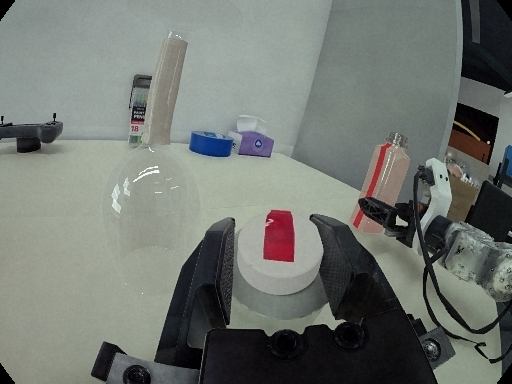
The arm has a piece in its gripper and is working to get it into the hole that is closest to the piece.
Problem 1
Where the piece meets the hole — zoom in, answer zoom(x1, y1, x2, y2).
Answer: zoom(170, 170, 330, 330)
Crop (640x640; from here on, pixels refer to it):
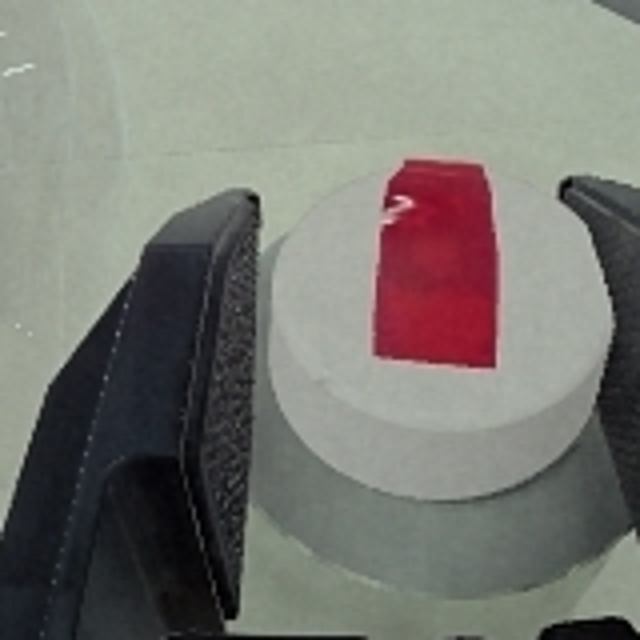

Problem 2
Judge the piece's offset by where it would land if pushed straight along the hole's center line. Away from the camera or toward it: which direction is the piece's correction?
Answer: Away from the camera.

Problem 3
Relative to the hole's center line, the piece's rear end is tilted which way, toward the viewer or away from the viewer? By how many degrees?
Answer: away, 1.0 degrees

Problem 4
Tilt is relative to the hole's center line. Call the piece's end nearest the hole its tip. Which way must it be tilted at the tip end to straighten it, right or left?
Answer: left

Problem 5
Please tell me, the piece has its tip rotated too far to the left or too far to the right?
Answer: Too far to the right.
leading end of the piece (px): x=437, y=351
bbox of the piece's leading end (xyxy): [270, 231, 599, 501]
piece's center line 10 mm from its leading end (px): x=444, y=300
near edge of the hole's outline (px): x=416, y=499
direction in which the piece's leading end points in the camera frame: [0.01, 0.80, 0.60]
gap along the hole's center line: 11 mm
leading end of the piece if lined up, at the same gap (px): x=463, y=318
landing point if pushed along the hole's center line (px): x=426, y=395
